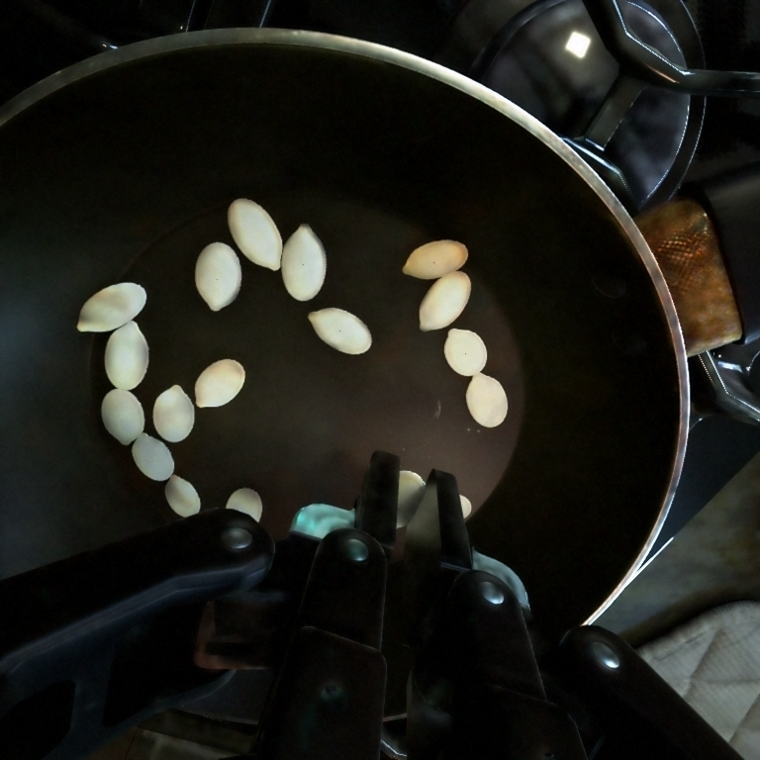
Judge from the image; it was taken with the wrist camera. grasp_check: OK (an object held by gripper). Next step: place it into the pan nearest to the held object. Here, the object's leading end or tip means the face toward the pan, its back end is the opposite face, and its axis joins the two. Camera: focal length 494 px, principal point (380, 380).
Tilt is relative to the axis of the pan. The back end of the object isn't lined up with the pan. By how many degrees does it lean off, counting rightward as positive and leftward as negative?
-9°

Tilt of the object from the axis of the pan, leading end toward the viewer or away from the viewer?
Toward

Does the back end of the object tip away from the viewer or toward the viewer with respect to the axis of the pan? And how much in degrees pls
Away, 9°
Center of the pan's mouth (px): (297, 488)
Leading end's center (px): (400, 496)
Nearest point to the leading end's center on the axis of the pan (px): (295, 495)
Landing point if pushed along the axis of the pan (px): (400, 489)
